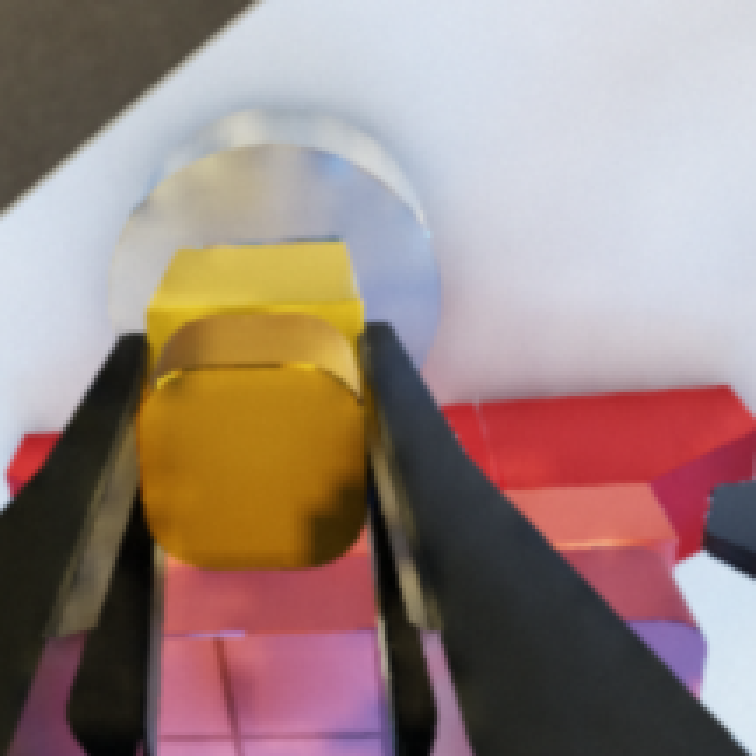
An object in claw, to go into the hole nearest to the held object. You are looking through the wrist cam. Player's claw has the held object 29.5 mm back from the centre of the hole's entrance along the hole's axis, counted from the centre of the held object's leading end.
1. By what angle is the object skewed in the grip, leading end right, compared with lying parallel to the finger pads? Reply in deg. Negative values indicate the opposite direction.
0
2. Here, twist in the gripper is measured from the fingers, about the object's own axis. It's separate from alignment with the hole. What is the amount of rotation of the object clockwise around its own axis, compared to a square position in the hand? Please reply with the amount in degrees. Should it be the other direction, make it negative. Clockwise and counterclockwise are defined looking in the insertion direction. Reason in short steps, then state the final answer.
Across its leading end, its midline runs from [180, 328] to [348, 322]
Square in the fingers, that would run from [181, 330] to [348, 321]
So it's rolled about 1° clockwise
=> +1
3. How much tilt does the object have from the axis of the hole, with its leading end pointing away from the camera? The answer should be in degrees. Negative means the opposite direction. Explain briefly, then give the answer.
If it were straight, the object would be seen about 27° from end-on
It's seen about 18° from end-on
Its back end leans 27 - 18 = 9° toward the camera, so its leading end points away from the camera
=> +9
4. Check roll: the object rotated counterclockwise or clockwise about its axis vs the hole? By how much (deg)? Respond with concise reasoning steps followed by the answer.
Across its leading end, its midline runs from [180, 328] to [348, 322]
Matched to the hole, that would run from [181, 331] to [348, 319]
So it's rolled about 2° clockwise
=> Clockwise, 2°
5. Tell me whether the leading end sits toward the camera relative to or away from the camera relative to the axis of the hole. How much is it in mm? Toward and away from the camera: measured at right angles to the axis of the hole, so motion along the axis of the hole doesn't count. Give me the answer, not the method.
Toward, 10.7 mm
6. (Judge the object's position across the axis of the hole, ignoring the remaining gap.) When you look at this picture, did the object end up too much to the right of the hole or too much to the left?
left
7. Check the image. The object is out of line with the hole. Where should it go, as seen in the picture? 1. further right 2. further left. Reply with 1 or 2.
1
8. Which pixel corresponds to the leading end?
[263, 325]
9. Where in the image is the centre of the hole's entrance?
[272, 307]
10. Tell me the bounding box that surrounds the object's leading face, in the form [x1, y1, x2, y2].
[174, 240, 349, 405]
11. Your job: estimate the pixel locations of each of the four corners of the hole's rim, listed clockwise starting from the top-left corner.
[191, 246], [341, 235], [348, 366], [209, 374]
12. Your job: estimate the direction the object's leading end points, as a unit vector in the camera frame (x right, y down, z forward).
[0.08, -0.31, 0.95]
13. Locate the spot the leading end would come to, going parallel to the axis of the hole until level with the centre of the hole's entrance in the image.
[269, 262]
